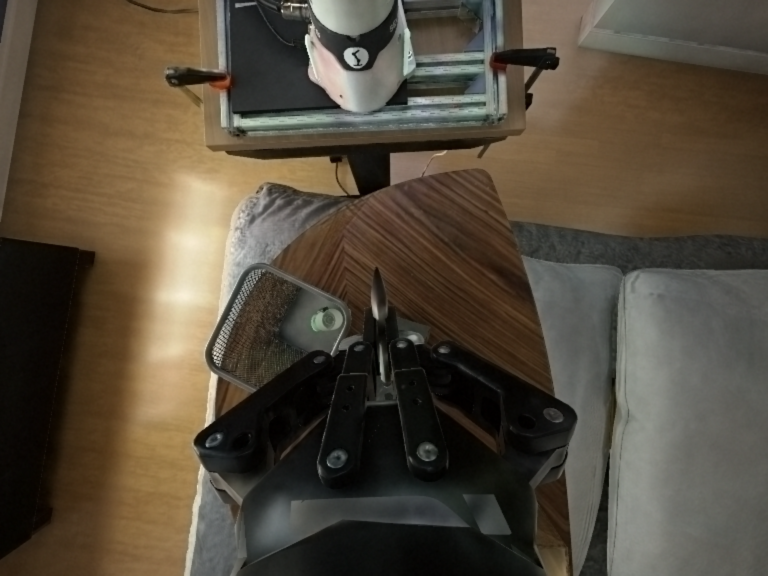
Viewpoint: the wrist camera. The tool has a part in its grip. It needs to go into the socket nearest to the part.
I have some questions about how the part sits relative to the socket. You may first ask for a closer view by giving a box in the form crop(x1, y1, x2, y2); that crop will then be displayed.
crop(330, 340, 430, 440)
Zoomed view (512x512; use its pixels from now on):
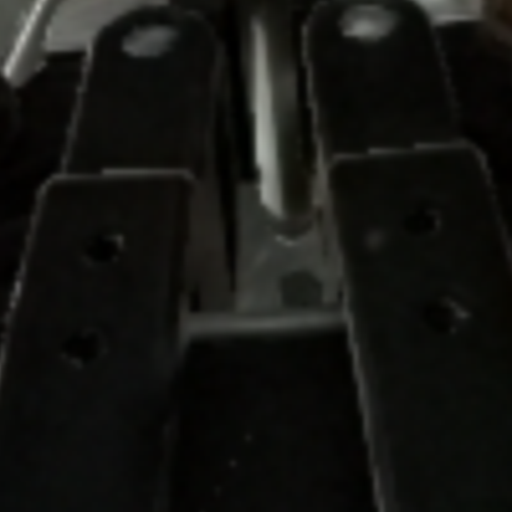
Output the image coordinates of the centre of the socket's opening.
(299, 295)
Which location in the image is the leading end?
(292, 225)
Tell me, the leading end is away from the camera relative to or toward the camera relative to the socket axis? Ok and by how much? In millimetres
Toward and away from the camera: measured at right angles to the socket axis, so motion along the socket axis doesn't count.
Toward, 3.0 mm
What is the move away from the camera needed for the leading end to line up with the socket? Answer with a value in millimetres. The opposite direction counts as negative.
3.0
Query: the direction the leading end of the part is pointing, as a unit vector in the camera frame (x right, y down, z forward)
[0.05, 0.65, 0.76]
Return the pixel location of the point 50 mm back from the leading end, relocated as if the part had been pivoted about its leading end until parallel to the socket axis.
(277, 68)
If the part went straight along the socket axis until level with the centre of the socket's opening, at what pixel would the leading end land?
(301, 311)
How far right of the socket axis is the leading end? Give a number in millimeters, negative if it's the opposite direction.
0.1
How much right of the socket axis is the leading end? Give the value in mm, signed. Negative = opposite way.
0.1
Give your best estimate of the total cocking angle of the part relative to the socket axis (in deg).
1°
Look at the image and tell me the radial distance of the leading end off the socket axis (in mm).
3.0 mm
